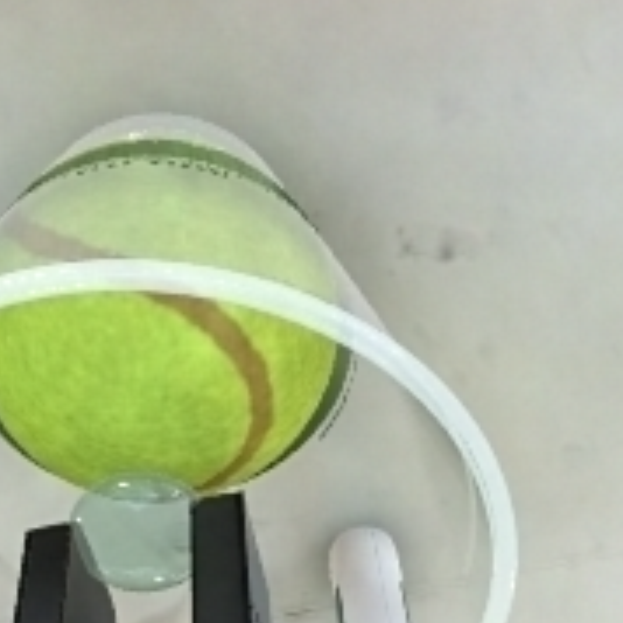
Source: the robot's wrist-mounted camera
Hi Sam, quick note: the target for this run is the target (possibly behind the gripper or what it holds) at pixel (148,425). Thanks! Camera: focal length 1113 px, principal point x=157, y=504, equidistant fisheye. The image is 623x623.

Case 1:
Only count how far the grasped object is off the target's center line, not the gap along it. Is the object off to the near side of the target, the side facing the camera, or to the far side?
far
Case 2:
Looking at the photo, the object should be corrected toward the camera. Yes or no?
Yes
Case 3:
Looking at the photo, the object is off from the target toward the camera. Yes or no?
No
